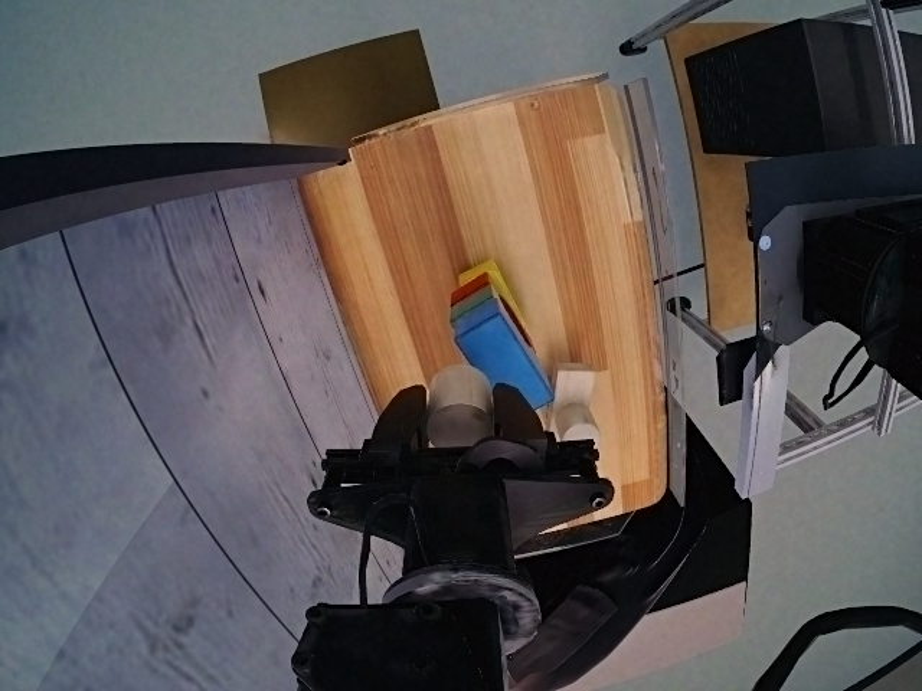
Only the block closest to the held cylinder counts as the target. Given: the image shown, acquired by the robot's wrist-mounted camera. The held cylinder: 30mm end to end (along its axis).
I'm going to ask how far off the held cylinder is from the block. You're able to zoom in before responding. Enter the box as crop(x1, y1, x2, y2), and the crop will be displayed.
crop(270, 150, 630, 510)
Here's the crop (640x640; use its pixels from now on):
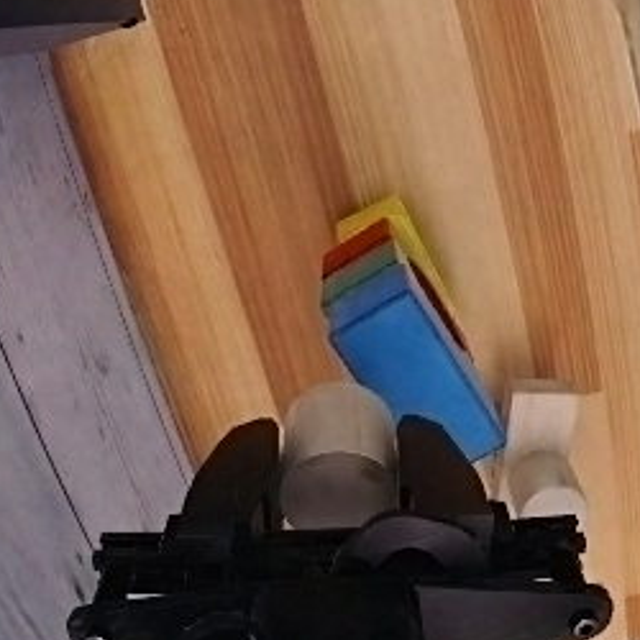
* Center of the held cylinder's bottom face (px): (338, 426)
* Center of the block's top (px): (421, 394)
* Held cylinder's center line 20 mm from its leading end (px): (339, 473)
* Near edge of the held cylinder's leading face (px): (333, 380)
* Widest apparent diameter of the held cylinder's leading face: 108 px
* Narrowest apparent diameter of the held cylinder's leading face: 89 px
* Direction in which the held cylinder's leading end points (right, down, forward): [0.00, -0.48, 0.88]
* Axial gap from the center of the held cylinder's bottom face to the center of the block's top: 28 mm
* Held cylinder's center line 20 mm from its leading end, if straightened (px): (338, 466)
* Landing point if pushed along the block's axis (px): (339, 380)
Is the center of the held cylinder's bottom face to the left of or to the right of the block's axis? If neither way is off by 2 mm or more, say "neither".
Left
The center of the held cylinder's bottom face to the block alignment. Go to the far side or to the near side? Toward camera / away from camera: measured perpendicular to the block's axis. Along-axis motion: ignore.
Far side
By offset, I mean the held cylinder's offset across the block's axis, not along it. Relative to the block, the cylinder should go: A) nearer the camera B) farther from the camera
B
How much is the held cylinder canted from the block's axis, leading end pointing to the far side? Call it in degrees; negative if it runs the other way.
-6
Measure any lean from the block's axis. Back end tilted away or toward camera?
away
